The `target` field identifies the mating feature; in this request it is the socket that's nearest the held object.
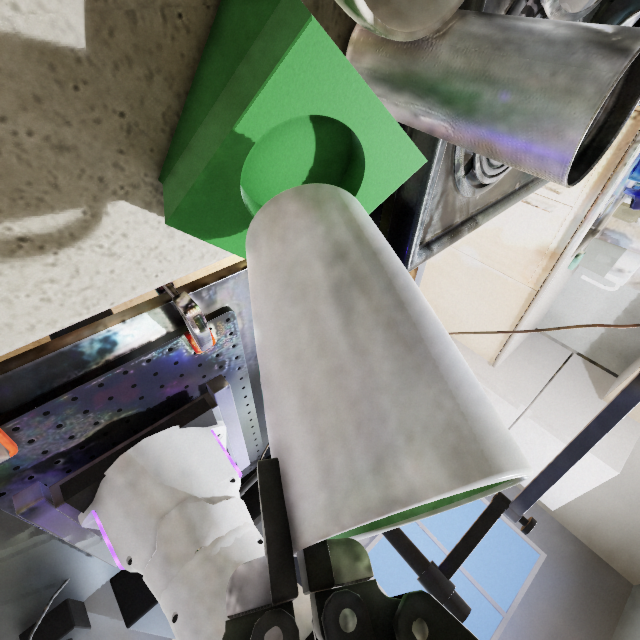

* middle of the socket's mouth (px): (304, 182)
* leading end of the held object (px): (306, 237)
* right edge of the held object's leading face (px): (362, 213)
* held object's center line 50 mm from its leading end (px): (329, 300)
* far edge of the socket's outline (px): (321, 227)
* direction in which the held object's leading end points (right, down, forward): [-0.26, -0.78, 0.57]
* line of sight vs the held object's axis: 41.3°
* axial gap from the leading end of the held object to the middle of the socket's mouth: 37.2 mm
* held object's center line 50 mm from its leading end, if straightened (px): (331, 303)
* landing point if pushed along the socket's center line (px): (291, 198)
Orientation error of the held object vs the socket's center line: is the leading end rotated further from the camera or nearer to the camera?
further
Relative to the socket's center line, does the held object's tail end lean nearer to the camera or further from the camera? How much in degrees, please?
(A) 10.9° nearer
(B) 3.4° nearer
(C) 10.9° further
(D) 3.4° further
B
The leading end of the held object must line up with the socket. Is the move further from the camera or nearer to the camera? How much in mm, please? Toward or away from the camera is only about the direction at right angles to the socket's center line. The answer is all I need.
nearer, 6.9 mm
